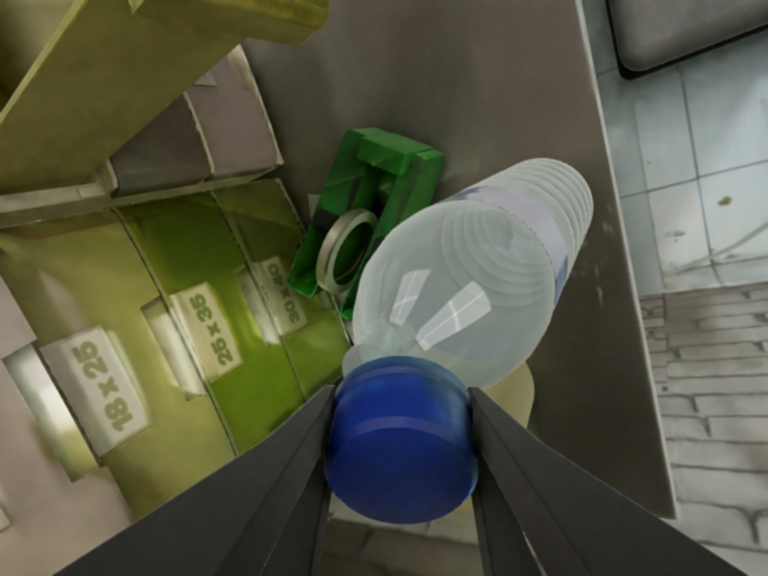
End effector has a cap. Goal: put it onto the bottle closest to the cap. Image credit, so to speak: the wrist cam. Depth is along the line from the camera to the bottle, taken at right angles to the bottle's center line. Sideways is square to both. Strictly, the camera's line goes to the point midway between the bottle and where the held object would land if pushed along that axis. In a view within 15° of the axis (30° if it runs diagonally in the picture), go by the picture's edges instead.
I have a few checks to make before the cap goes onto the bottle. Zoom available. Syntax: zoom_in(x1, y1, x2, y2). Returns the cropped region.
zoom_in(290, 120, 710, 540)
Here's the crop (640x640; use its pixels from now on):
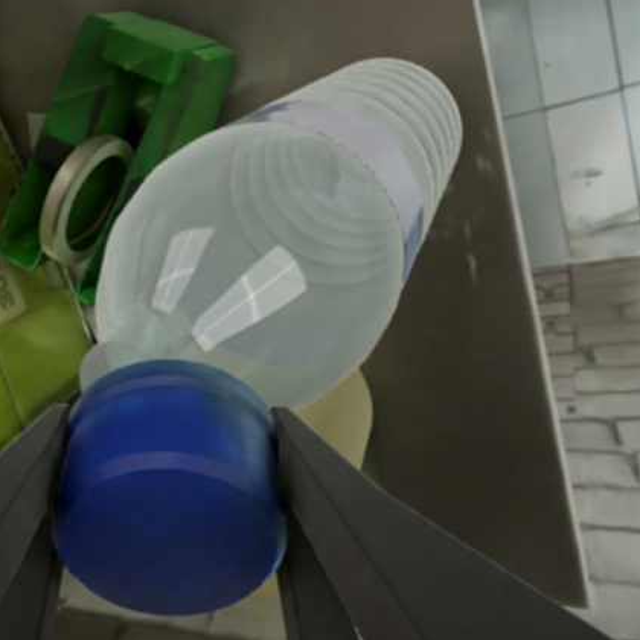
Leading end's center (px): (170, 444)
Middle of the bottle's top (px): (128, 395)
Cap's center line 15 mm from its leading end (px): (168, 518)
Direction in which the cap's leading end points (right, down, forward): [0.06, -0.46, 0.88]
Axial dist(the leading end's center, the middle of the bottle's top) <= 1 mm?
No
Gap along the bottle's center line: 24.0 mm
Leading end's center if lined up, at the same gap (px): (65, 460)
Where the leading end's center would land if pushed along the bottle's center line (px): (225, 374)
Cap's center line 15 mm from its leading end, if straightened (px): (125, 503)
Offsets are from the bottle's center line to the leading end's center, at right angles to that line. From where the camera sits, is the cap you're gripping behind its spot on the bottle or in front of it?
In front
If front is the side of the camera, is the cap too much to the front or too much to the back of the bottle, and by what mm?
Too much to the front, 22.4 mm.
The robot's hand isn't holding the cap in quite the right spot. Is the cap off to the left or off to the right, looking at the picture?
It's off to the right.
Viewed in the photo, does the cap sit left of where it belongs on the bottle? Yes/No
No
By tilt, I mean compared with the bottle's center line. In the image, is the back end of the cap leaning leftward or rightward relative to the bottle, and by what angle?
Rightward, 23.9°
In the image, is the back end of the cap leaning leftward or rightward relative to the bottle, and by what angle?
Rightward, 23.9°
